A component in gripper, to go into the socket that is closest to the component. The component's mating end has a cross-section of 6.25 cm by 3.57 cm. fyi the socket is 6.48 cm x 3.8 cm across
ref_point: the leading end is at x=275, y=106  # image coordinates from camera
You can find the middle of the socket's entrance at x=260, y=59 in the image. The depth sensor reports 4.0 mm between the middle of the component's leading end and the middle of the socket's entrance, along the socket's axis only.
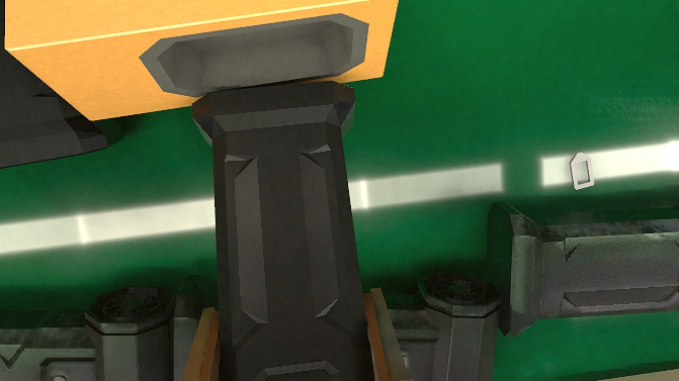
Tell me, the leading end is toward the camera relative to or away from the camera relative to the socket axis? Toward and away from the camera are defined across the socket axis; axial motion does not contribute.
Away

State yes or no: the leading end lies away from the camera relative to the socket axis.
Yes

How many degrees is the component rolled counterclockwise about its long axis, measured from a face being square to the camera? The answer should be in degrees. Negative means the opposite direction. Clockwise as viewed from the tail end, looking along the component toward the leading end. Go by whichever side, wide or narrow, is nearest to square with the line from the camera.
+3

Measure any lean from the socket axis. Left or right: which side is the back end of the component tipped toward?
Left

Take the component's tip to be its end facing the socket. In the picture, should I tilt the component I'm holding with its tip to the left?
Yes

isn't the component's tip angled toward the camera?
no

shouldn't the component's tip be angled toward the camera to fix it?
yes

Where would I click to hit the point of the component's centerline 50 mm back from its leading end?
x=286, y=226

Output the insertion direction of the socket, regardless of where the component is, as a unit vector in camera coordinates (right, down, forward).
[-0.17, -0.94, 0.28]

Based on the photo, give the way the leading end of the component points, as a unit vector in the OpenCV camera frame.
[-0.12, -0.93, 0.35]

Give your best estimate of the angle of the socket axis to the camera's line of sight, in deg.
61°

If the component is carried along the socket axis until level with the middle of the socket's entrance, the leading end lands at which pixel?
x=274, y=98

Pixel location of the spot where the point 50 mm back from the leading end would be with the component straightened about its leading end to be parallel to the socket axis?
x=294, y=227
